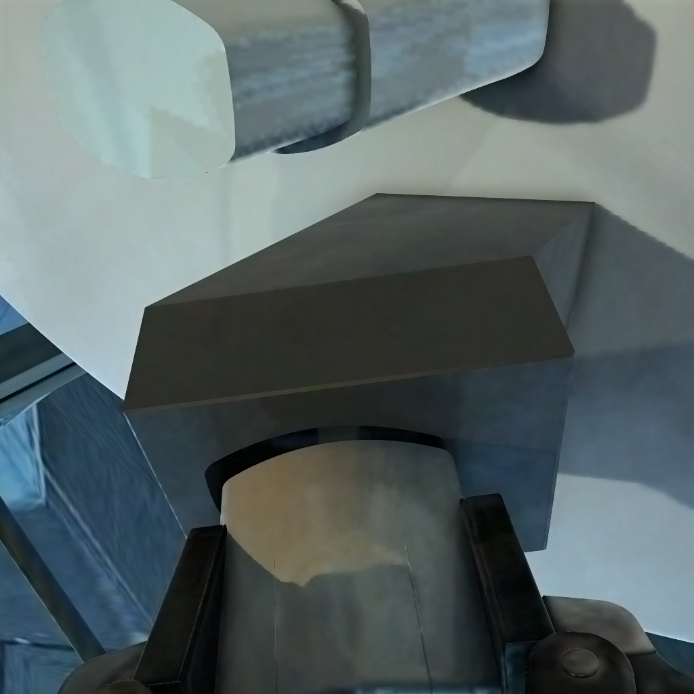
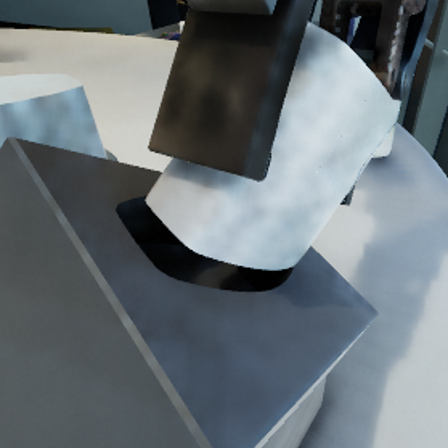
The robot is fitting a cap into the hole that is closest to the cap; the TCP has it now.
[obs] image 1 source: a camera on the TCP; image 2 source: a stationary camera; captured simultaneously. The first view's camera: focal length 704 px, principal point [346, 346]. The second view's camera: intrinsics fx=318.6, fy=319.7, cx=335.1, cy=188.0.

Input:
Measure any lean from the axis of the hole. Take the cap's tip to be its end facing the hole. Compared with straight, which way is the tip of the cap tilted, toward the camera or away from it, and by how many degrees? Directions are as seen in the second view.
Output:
Toward the camera, 2°
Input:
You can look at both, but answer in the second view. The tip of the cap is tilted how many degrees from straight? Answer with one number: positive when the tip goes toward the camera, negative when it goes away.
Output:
+2°
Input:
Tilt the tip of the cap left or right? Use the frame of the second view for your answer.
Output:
Left
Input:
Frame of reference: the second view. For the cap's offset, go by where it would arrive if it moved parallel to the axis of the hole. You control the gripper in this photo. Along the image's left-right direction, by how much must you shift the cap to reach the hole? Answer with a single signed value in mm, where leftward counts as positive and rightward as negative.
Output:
+1.2 mm
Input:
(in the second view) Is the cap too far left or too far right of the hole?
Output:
right
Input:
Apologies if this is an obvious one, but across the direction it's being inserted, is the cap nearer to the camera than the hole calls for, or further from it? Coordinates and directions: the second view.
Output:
further
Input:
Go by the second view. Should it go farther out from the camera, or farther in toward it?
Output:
Farther in toward the camera, 1.7 mm.
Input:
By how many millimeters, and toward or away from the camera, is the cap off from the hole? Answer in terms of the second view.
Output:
1.7 mm away from the camera.
